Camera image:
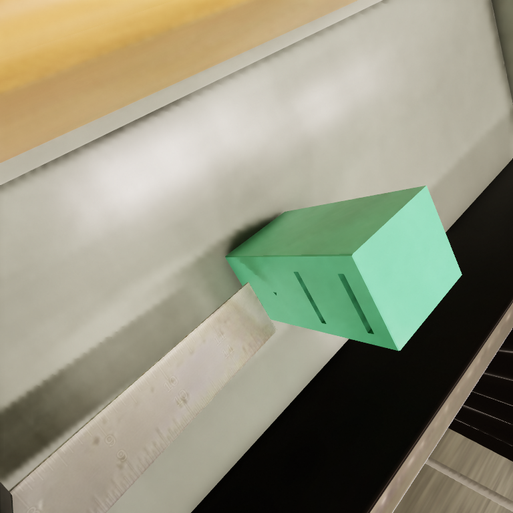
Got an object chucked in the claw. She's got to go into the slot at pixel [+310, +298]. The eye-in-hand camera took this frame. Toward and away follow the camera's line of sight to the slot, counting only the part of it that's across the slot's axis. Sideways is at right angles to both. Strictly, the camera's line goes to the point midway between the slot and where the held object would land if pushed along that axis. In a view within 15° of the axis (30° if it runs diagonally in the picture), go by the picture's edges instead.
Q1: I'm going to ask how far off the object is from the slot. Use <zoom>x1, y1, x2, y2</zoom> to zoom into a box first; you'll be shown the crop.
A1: <zoom>40, 190, 330, 480</zoom>
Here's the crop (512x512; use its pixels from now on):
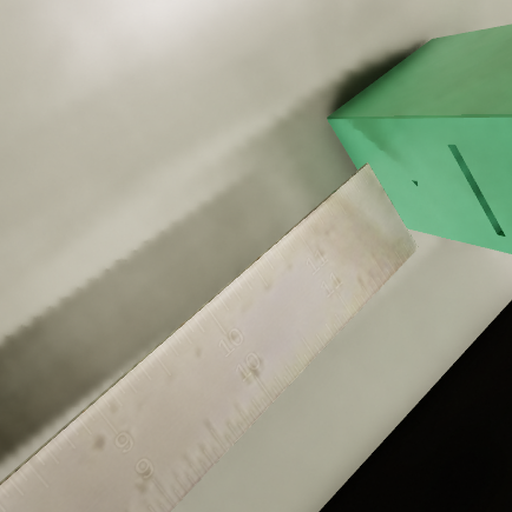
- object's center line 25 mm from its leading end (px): (324, 271)
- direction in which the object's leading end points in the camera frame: [0.63, -0.52, 0.58]
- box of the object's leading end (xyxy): [365, 162, 418, 247]
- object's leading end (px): (392, 206)
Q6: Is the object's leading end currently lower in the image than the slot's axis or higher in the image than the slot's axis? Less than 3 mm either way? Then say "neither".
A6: higher
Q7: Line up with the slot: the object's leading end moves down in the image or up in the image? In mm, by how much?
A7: 11 mm down
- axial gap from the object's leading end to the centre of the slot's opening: 16 mm
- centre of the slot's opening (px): (477, 191)
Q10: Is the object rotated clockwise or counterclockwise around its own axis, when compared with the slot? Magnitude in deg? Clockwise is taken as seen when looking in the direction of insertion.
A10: 2.5° counterclockwise
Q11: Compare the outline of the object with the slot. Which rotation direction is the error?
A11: Counterclockwise
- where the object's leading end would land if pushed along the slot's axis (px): (435, 168)
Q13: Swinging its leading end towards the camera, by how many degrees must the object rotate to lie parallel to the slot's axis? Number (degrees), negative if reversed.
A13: 9.6
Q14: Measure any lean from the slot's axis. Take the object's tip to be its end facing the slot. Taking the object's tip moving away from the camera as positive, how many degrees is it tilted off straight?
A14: 9.6°
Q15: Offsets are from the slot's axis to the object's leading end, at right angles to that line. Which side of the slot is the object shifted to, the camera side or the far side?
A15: The far side, 8 mm.
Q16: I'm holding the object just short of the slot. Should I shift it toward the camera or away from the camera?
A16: I should shift it toward the camera.
